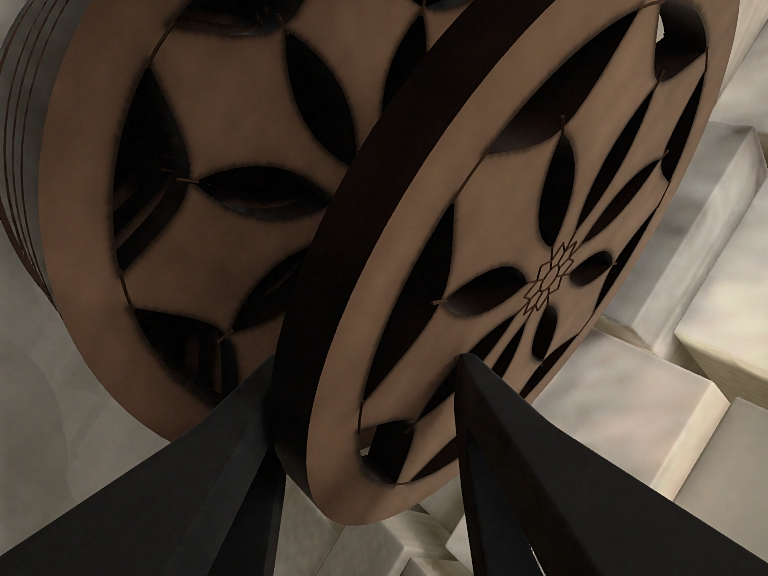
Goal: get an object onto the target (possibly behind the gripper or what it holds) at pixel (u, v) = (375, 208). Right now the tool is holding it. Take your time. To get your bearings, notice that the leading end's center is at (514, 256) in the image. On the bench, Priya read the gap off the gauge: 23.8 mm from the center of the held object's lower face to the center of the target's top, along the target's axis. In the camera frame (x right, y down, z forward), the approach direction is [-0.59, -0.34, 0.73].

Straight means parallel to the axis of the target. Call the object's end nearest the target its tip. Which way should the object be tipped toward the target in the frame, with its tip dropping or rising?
dropping
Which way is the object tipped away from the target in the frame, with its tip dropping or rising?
rising
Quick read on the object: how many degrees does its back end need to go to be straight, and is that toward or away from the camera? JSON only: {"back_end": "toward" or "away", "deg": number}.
{"back_end": "toward", "deg": 16}
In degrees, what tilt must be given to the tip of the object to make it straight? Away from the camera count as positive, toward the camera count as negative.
+16°
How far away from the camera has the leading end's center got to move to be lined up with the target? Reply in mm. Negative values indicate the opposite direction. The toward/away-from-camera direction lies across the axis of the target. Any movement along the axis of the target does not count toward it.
-23.4
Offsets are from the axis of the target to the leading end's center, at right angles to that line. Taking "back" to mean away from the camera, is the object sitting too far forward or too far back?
too far back
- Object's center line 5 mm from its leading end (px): (532, 267)
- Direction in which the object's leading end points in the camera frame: [-0.70, -0.52, 0.49]
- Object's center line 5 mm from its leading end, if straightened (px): (531, 262)
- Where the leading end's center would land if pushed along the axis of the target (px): (444, 228)
